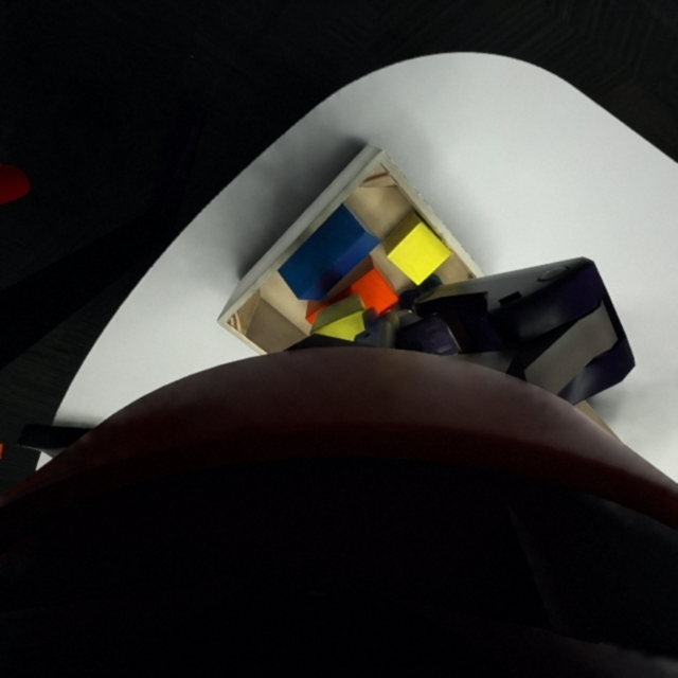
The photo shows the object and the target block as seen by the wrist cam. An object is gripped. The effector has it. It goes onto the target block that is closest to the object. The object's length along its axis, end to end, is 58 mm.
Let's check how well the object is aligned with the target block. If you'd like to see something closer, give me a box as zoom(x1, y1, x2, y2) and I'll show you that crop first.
zoom(250, 220, 430, 400)
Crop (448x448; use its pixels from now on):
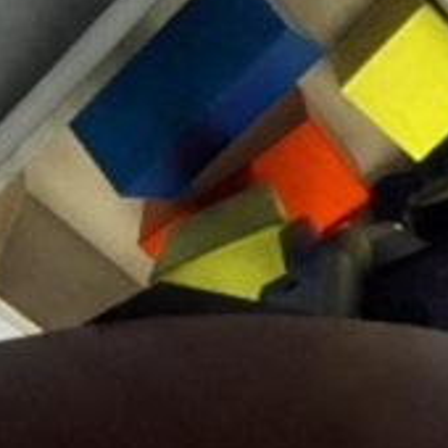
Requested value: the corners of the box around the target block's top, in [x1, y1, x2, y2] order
[135, 116, 372, 314]
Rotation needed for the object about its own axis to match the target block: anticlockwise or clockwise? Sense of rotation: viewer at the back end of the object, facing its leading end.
Anticlockwise
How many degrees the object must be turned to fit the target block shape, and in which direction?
13° counterclockwise
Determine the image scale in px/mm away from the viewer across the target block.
3.3
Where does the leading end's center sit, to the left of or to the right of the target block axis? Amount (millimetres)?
Left, 3.4 mm
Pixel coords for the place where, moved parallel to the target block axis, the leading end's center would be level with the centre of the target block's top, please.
(239,222)
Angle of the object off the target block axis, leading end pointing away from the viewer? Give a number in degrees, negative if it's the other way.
17
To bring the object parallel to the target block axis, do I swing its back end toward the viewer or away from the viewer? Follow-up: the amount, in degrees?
Away, 17 deg
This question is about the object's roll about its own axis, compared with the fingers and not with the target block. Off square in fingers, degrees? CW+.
+5°
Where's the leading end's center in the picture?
(241,253)
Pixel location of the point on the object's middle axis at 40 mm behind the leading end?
(243,291)
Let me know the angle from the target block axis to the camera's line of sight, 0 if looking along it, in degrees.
27 deg
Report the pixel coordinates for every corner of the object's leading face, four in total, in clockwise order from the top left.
(165,227), (269,177), (317,279), (215,326)
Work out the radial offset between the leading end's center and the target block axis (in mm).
3.4 mm
